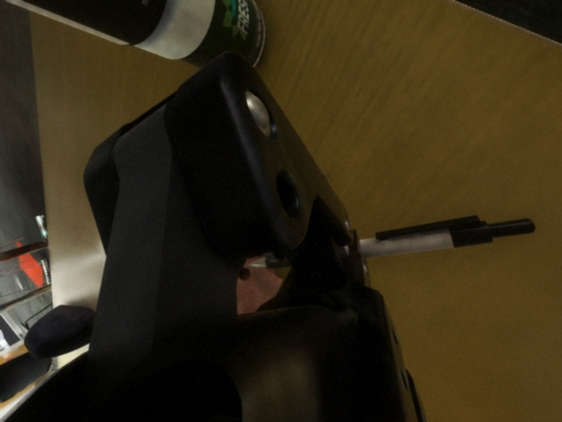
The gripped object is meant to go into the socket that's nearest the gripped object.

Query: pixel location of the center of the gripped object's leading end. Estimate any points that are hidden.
(249, 264)
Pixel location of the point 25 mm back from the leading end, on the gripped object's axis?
(276, 260)
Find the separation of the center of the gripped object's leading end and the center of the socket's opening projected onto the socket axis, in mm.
9
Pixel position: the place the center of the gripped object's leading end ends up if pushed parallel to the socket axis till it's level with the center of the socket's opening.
(244, 265)
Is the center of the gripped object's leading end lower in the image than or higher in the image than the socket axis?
higher
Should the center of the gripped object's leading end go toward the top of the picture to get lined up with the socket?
no
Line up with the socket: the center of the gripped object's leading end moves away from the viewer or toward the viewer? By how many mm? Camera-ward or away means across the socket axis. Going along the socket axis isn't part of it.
0 mm
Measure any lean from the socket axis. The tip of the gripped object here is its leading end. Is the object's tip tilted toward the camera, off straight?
Yes.
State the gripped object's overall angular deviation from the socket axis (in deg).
18
